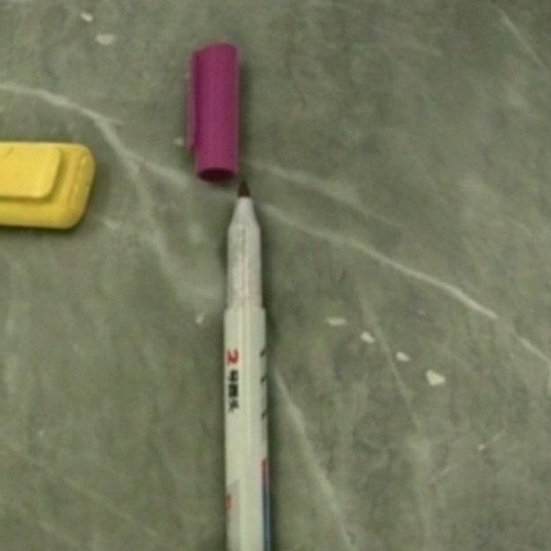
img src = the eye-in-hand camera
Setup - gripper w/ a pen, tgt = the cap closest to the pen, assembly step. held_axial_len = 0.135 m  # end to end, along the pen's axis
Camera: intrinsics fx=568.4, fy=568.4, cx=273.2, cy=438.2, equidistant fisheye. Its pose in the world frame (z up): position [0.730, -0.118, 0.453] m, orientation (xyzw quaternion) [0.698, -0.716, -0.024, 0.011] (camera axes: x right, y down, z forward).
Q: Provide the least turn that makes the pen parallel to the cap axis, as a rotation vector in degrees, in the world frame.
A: [0, 0, 1]
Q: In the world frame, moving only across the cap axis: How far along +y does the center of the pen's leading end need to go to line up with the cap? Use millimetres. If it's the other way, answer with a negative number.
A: 7
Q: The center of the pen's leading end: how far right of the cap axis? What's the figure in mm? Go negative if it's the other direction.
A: 7
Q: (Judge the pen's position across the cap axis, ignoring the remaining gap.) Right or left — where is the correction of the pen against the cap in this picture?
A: Left
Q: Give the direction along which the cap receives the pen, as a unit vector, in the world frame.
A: [1.00, 0.00, 0.00]
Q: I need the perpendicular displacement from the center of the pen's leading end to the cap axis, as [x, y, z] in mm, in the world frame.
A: [0.0, 7.2, 0.3]
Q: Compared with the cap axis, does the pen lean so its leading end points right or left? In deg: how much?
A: 1 degree right
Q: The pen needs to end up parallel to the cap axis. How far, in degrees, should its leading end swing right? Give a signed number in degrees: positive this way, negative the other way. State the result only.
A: -1
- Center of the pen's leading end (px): [243, 180]
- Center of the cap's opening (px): [216, 175]
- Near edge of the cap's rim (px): [216, 168]
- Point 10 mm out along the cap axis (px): [216, 210]
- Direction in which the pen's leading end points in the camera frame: [-0.01, -1.00, -0.06]
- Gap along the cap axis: 2 mm
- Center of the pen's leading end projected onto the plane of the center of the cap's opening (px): [243, 174]
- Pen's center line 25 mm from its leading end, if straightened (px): [245, 271]
